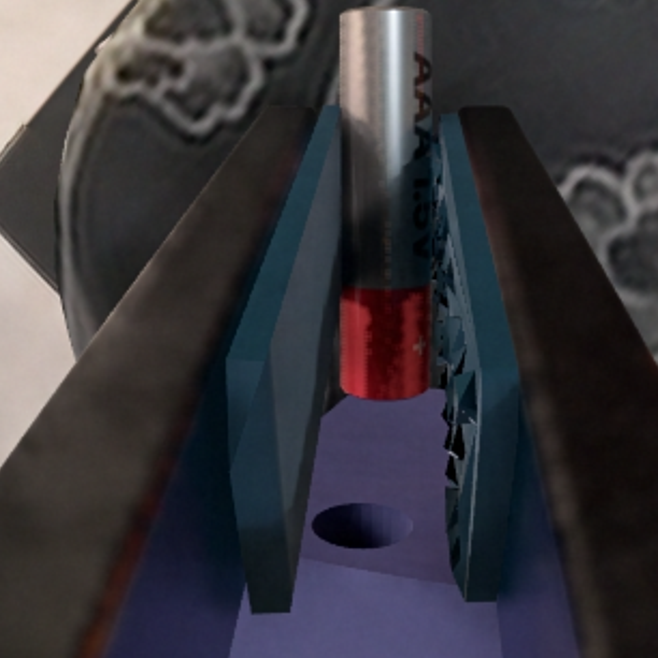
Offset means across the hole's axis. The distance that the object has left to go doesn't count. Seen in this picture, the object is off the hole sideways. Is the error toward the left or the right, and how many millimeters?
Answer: Toward the right, 2.4 mm
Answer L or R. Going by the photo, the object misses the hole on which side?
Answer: R
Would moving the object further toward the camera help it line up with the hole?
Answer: Yes
